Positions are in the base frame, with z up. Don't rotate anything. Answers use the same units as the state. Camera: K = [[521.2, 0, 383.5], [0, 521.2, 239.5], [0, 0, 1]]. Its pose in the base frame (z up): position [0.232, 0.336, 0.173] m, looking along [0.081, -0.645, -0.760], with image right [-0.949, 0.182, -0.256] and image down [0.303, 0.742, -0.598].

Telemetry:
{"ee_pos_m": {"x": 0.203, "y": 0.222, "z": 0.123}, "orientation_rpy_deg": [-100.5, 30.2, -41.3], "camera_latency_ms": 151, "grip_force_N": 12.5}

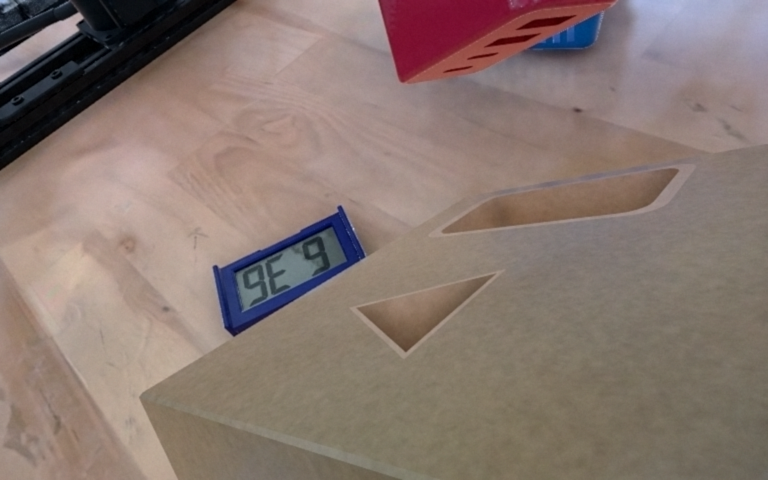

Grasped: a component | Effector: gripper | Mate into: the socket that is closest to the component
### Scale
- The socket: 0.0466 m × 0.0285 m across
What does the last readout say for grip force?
12.5 N
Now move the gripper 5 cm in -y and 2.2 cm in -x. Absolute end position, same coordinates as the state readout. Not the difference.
{"x": 0.181, "y": 0.172, "z": 0.123}
